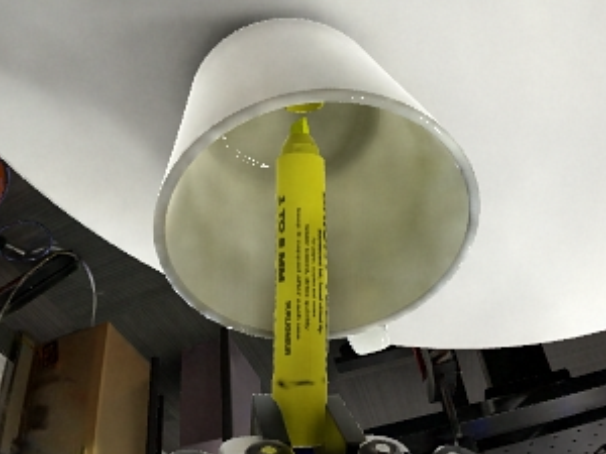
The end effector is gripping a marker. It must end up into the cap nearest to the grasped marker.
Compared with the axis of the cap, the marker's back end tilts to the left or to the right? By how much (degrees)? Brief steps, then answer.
Leading end at [300, 118]
50 mm back along its center line: [302, 259]
If it were straight, that would be at [301, 260]
The difference has a component of 0.9 px to the right
At about 3.09 px/mm, that's 0.9 / 3.09 = 0.3 mm
Its back end leans asin(0.3 / 50) = 0° that way
Answer: 0 deg

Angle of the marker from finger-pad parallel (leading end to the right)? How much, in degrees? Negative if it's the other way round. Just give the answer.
0

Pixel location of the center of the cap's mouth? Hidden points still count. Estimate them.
[300, 103]

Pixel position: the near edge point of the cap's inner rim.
[300, 94]

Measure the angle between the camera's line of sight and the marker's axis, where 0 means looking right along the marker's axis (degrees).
65

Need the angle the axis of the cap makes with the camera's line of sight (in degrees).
65

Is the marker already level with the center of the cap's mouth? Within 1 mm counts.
no

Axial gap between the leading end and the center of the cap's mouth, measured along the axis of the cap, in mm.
6.7 mm

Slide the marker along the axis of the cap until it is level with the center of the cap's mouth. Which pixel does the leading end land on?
[299, 100]
